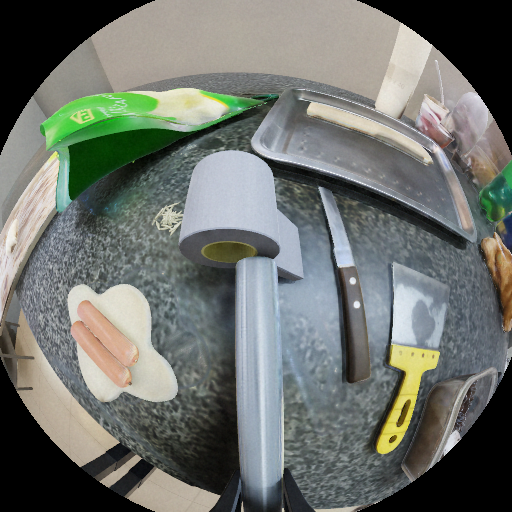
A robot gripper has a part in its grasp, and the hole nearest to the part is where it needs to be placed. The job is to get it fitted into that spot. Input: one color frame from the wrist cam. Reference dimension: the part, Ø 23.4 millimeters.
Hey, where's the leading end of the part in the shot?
(256, 264)
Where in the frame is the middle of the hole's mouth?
(229, 253)
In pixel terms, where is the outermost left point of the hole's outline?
(203, 253)
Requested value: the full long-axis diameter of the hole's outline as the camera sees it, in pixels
52 px
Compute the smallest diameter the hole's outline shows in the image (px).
19 px
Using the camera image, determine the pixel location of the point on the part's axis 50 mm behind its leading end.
(258, 355)
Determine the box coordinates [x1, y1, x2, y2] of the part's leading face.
[236, 256, 276, 272]
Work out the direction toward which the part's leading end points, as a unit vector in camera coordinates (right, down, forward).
[-0.02, -0.90, 0.44]
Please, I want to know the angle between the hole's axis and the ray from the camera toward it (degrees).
68°
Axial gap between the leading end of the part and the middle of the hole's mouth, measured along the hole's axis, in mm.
5 mm
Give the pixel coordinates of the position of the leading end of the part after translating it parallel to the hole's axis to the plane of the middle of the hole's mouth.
(256, 257)
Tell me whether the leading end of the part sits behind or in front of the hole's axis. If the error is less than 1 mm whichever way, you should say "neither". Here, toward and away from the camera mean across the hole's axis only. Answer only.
behind
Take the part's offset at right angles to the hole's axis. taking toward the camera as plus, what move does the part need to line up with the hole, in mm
+6 mm
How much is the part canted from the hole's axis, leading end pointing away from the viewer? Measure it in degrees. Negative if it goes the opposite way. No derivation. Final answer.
5
